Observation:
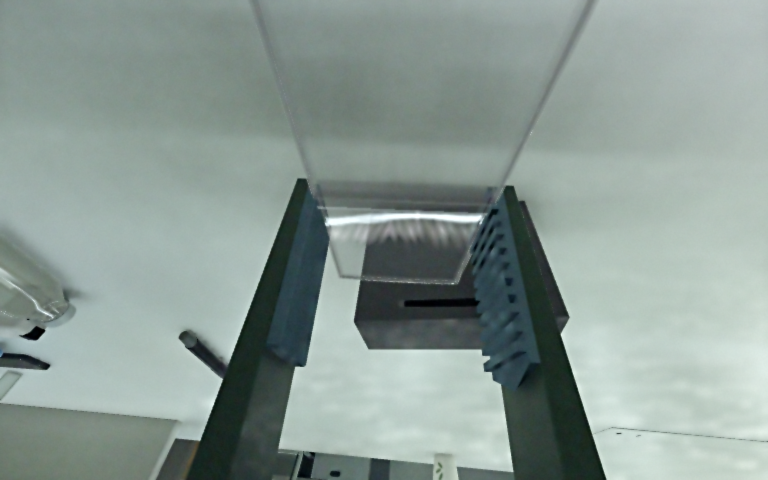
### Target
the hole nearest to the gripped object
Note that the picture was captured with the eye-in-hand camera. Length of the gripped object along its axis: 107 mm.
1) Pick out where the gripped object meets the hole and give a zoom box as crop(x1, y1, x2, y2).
crop(110, 30, 550, 470)
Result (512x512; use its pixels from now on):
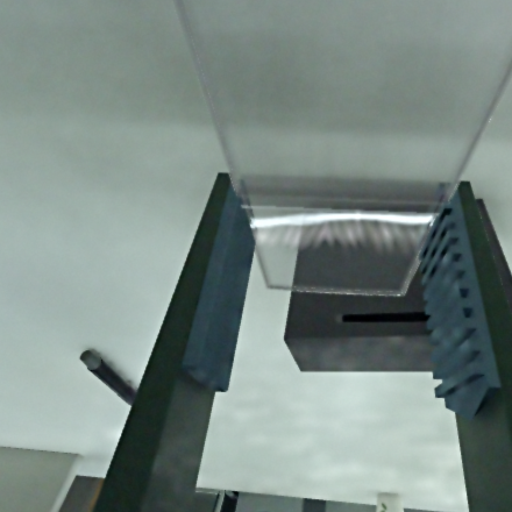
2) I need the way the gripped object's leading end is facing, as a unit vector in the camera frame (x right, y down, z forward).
[0.01, 0.52, 0.86]
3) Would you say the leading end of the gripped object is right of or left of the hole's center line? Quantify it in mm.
27.6 mm left
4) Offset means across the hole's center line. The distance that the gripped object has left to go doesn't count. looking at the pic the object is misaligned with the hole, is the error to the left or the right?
to the left
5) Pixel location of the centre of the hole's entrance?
[415, 317]
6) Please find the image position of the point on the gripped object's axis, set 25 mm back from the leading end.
[337, 259]
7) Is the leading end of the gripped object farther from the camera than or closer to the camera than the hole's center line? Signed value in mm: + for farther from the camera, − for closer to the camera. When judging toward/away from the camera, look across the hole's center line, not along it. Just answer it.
9.0
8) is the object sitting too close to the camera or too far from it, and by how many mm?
too far from the camera, 9.0 mm
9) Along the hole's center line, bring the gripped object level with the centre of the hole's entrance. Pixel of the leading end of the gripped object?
[337, 303]
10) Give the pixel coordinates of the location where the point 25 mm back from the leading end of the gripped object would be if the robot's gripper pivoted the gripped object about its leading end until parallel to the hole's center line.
[322, 245]
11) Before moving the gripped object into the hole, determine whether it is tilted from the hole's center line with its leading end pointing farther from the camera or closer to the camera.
farther
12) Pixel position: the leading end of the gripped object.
[334, 291]
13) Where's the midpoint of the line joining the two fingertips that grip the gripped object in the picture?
[340, 210]
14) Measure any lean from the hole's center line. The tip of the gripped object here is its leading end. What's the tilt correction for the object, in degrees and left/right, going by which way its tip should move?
10° right
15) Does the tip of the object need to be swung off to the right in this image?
Yes.
